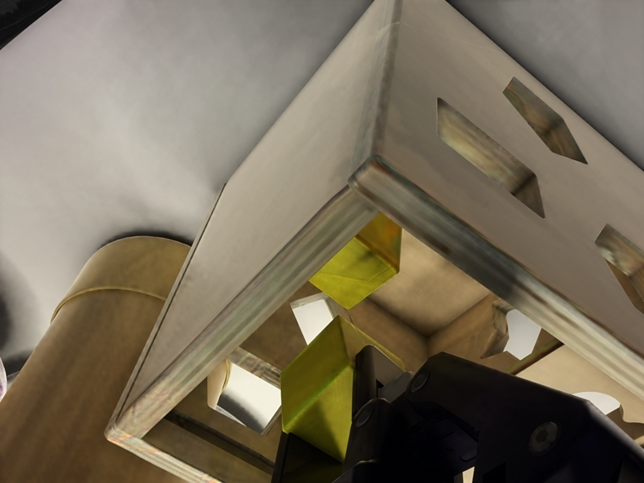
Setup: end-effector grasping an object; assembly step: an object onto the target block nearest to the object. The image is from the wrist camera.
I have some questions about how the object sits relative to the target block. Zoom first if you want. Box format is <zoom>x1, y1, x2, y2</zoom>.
<zoom>220, 163, 540, 483</zoom>
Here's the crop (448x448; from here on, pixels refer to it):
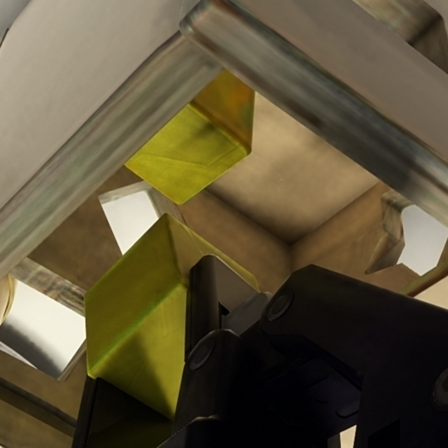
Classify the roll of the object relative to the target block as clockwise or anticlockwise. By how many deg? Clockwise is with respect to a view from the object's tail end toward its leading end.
1° clockwise
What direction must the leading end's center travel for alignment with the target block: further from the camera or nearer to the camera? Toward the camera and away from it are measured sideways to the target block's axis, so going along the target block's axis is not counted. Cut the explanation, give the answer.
Nearer
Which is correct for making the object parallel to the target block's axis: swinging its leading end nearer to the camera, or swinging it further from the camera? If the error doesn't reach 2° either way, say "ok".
Nearer
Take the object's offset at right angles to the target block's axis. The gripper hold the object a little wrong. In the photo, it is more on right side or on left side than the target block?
Right side
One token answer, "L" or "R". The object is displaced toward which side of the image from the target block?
R
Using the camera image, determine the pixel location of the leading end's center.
(169, 285)
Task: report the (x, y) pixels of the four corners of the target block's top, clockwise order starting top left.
(99, 149), (171, 89), (254, 153), (179, 208)
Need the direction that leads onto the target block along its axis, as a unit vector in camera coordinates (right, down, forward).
[0.14, -0.61, 0.78]
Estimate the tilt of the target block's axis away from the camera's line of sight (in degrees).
41
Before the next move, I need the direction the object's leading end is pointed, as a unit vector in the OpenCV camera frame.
[-0.09, -0.42, 0.90]
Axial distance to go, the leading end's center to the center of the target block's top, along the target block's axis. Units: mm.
39.4 mm
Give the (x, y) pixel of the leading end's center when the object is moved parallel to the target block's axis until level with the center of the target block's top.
(186, 174)
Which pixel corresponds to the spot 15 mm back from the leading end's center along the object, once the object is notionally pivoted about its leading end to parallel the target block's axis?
(161, 336)
